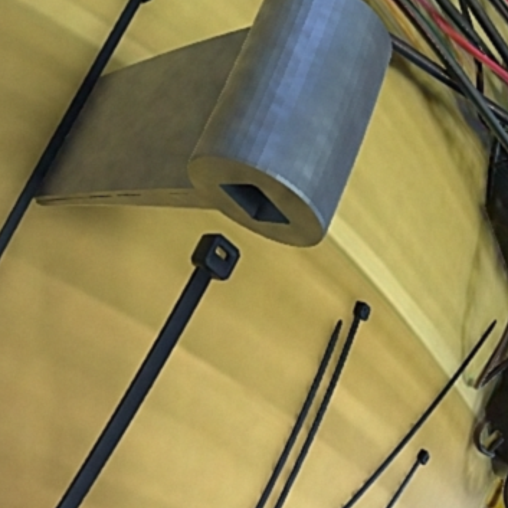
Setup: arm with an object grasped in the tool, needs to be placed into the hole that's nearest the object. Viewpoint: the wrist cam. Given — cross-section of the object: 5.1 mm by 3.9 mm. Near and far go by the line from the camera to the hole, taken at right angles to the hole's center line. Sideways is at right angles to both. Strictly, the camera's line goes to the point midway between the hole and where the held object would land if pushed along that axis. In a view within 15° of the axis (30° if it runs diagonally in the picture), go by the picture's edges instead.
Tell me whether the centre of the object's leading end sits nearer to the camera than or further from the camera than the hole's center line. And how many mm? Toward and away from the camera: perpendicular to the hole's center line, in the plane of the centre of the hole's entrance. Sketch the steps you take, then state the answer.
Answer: Leading end at (223, 241), hole at (254, 203)
Gap along the axis ≈ 6.1 mm
Pushed straight in, it lands at (239, 207)
Its miss has a component of 10.4 px further from the camera
Scale that way ≈ 2.72 px/mm
Offset = 10.4 / 2.72 = 3.8 mm
Final answer: Further, 3.8 mm

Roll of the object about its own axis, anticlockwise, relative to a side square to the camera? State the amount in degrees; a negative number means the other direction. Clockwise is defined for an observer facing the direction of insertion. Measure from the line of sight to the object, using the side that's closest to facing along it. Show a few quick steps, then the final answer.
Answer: Across its leading end, its midline runs from (211, 230) to (235, 252)
Square to the camera, that would run from (207, 232) to (239, 250)
So it's rolled about 31° clockwise
Final answer: -31

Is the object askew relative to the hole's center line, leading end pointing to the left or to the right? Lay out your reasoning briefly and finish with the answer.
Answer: Leading end at (223, 241)
30 mm back along its center line: (123, 421)
If it were straight, that would be at (128, 424)
The difference has a component of 6.1 px to the left
At about 7.25 px/mm, that's 6.1 / 7.25 = 0.8 mm
Its rear end leans asin(0.8 / 30) = 2° that way, so its leading end points to the right
Final answer: Right

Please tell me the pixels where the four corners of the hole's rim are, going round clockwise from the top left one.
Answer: (216, 183), (255, 184), (292, 224), (254, 220)
